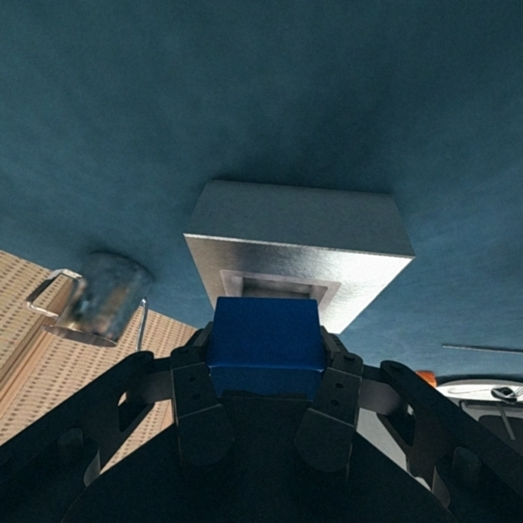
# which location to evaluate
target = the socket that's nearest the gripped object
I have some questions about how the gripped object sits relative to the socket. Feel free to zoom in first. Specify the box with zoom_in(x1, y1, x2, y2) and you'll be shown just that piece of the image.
zoom_in(150, 180, 380, 410)
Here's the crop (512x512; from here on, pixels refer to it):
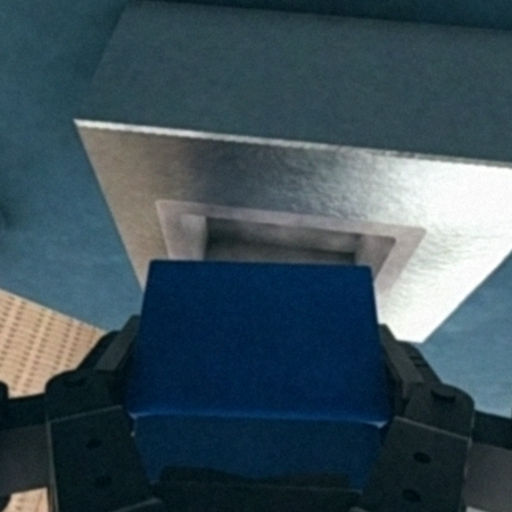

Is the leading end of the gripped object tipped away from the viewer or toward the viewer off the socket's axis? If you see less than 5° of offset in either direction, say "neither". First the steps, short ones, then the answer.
If it were straight, the gripped object would be seen about 68° from end-on
It's seen about 69° from end-on
Its back end leans 69 - 68 = 1° away from the viewer, so its leading end points toward the viewer
Answer: neither

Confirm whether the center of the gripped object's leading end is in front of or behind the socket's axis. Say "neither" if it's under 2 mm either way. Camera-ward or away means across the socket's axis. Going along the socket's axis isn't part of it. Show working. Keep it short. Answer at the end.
Leading end at [258, 303], socket at [279, 272]
Gap along the axis ≈ 11.7 mm
Pushed straight in, it lands at [261, 272]
Its miss has a component of 1.2 px away from the viewer
Scale that way ≈ 1.26 px/mm
Offset = 1.2 / 1.26 = 1.0 mm
Answer: neither

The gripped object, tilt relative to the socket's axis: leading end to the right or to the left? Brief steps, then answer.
Leading end at [258, 303]
30 mm back along its center line: [256, 400]
If it were straight, that would be at [247, 399]
The difference has a component of 8.6 px to the right
At about 3.37 px/mm, that's 8.6 / 3.37 = 2.6 mm
Its back end leans asin(2.6 / 30) = 5° that way, so its leading end points to the left
Answer: Left
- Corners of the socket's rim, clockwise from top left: [179, 213], [398, 237], [354, 317], [195, 298]
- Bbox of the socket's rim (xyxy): [179, 213, 398, 317]
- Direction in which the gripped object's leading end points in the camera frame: [0.03, -0.81, 0.58]
